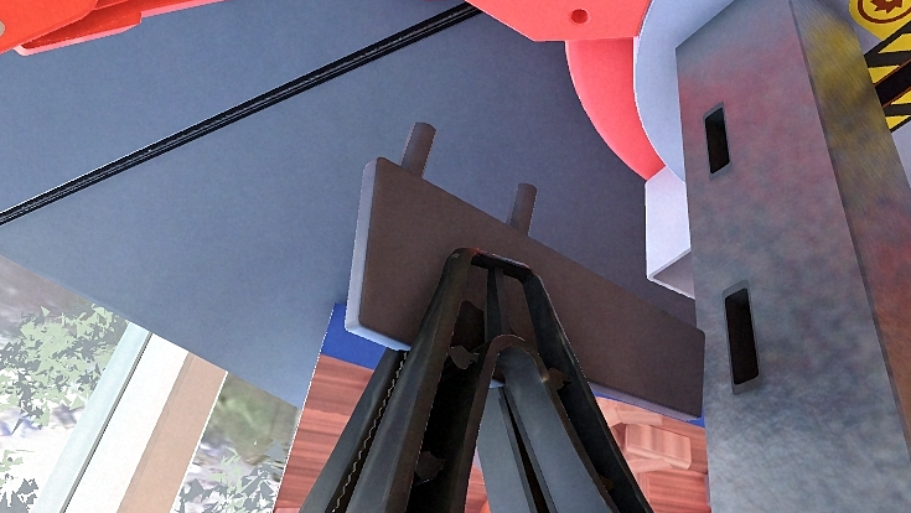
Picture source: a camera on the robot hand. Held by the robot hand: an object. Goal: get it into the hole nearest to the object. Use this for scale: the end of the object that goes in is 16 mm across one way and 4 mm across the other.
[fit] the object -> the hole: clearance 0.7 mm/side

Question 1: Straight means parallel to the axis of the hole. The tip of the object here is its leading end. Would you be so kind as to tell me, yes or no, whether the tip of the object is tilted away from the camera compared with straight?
Yes

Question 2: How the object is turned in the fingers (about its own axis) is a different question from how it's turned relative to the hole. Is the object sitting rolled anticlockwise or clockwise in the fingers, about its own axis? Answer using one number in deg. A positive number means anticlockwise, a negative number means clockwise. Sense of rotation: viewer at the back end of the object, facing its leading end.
-10

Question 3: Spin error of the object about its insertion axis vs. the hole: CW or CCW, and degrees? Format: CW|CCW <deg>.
CW 9

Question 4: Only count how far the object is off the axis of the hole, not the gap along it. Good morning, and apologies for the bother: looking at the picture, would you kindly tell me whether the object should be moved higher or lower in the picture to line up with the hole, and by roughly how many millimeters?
Higher, by 9.8 mm

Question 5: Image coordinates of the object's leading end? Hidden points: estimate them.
[696, 376]

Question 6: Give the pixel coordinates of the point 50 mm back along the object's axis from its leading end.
[458, 262]

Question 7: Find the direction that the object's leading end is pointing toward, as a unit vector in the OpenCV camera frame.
[0.74, 0.46, 0.49]

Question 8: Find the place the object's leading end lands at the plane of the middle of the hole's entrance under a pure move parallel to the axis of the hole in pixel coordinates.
[720, 387]

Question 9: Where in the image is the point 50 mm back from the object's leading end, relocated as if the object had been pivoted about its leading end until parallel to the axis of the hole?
[449, 263]
